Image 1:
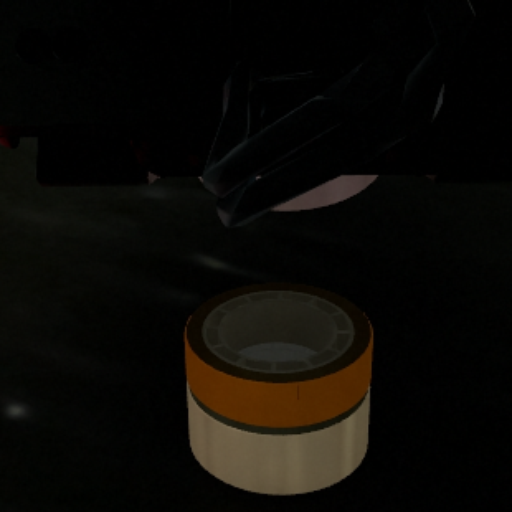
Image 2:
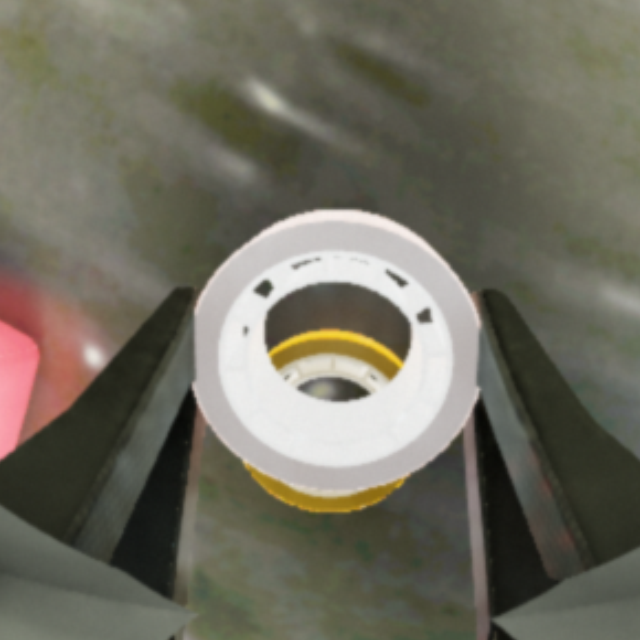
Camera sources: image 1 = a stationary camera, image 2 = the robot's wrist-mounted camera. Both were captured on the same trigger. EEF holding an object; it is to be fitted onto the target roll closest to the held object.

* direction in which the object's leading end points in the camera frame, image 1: [0.14, 0.76, 0.63]
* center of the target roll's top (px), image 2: [329, 427]
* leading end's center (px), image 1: [287, 156]
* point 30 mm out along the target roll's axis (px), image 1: [277, 215]
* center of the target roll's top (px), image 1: [277, 329]
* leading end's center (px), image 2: [337, 334]
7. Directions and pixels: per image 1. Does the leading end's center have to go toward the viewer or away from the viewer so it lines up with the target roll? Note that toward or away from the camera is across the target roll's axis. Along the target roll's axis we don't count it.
toward
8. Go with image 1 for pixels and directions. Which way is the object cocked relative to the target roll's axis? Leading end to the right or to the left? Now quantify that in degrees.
0 degrees
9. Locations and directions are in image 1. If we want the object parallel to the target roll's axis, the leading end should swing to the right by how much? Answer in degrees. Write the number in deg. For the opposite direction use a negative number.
0
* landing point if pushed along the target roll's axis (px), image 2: [341, 317]
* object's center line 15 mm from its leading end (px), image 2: [335, 359]
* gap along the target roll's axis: 32.0 mm
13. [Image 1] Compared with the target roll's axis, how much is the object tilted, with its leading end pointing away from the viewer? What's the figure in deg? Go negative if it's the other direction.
8
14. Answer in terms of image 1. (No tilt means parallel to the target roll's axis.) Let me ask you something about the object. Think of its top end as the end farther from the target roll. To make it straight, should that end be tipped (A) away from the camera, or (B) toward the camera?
A
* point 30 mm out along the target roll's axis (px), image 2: [323, 469]
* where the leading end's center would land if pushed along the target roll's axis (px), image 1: [287, 272]
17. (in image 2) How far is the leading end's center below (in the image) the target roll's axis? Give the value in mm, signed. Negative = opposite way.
-25.6
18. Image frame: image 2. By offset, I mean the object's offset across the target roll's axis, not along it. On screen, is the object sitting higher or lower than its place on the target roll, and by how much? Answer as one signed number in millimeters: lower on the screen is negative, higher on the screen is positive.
+25.6 mm
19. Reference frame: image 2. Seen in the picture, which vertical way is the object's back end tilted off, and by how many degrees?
Down, 8°
